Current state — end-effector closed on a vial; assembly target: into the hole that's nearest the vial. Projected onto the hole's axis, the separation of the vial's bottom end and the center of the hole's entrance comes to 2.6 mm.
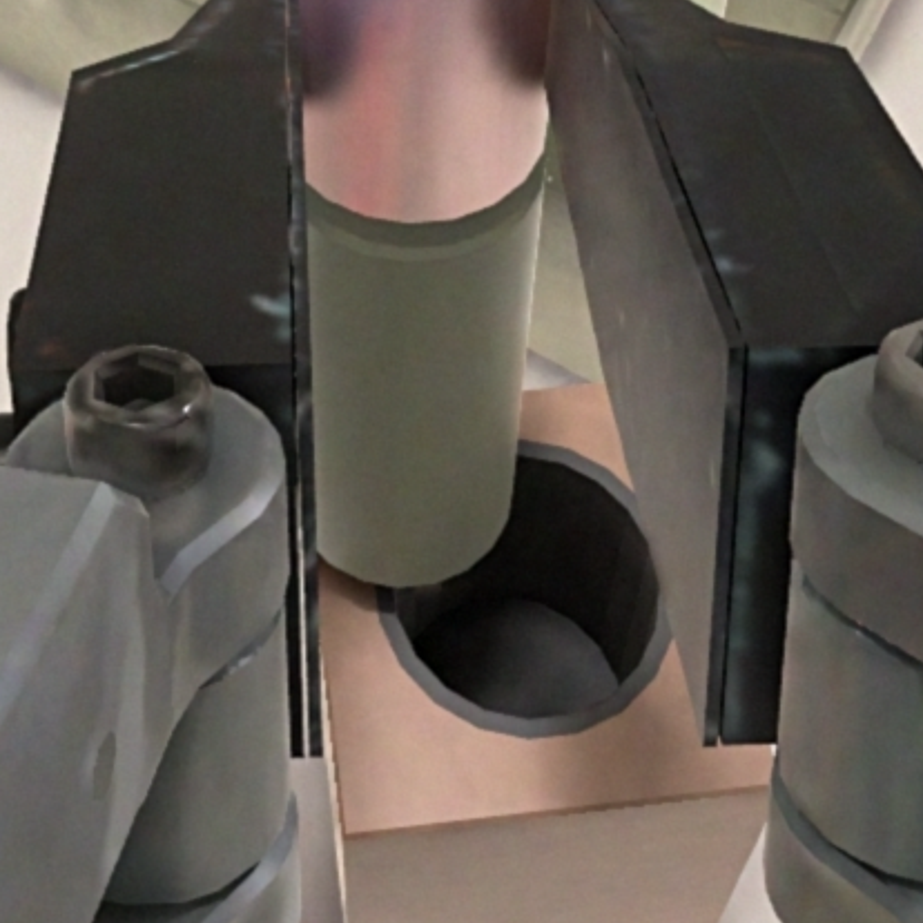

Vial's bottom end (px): (399, 494)
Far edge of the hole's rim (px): (530, 455)
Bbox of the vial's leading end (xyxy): [293, 401, 506, 594]
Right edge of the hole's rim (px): (660, 596)
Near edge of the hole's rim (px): (518, 718)
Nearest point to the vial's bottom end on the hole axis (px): (526, 569)
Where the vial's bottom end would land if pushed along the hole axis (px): (399, 506)
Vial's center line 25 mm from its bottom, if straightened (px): (400, 358)
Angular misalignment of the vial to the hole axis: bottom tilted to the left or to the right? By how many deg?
0 deg
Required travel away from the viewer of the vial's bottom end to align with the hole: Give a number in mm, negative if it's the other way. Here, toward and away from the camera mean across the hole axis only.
-5.6
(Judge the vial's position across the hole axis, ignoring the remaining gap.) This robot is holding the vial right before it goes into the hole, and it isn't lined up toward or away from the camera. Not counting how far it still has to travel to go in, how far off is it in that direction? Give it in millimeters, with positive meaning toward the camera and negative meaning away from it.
-5.6 mm
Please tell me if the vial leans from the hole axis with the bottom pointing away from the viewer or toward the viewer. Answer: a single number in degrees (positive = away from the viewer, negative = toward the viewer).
-6
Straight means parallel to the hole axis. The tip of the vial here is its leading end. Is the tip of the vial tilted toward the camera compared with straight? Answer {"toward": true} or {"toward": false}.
{"toward": true}
